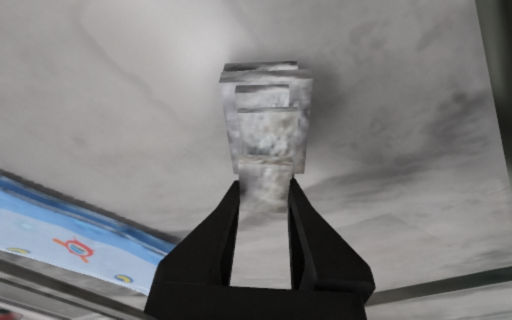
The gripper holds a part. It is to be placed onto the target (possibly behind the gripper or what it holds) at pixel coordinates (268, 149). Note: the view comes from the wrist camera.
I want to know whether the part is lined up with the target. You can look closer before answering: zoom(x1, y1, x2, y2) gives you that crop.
zoom(130, 70, 330, 270)
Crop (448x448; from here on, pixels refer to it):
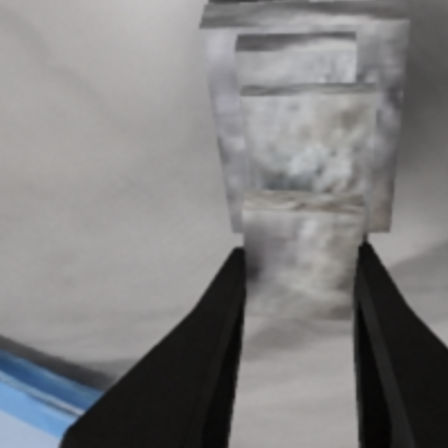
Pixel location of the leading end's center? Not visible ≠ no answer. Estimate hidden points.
[301, 247]
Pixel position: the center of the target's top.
[310, 177]
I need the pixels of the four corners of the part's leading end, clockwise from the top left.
[245, 189], [363, 194], [349, 299], [247, 294]
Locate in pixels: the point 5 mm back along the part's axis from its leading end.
[300, 260]
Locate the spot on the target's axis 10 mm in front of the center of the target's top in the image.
[310, 203]
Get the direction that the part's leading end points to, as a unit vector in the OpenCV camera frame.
[0.04, -0.61, 0.79]
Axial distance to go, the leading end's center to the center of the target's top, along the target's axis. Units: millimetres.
9.5 mm
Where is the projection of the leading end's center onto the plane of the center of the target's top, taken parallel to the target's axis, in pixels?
[301, 222]
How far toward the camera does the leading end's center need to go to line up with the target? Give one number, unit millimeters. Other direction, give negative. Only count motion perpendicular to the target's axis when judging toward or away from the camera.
17.5
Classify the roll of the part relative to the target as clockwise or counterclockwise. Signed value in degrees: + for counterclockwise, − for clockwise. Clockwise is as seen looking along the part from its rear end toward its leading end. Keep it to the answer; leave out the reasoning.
-4.2
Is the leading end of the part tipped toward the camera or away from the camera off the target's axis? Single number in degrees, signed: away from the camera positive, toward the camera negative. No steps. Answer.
7.4
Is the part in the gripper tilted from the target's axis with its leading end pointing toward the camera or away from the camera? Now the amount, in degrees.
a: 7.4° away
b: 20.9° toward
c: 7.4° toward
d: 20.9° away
a
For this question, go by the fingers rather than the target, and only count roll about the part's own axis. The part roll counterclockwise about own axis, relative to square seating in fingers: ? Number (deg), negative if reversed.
-0.2
